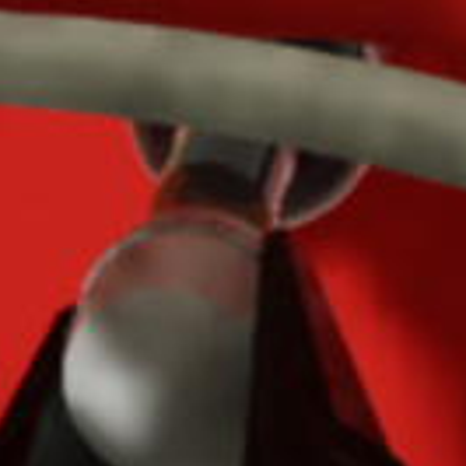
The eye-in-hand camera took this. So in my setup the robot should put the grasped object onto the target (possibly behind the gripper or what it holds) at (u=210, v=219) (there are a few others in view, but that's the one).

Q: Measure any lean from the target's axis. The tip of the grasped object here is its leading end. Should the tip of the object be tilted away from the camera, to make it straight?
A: No
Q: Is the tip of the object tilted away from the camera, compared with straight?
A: Yes
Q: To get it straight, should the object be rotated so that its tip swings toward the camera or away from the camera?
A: Toward the camera
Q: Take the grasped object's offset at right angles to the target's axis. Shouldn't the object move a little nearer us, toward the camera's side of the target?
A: Yes
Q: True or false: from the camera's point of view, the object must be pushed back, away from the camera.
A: False
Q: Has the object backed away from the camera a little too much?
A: Yes
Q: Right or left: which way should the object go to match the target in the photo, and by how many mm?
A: Left, 2 mm
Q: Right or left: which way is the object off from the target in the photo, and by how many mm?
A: Right, 2 mm
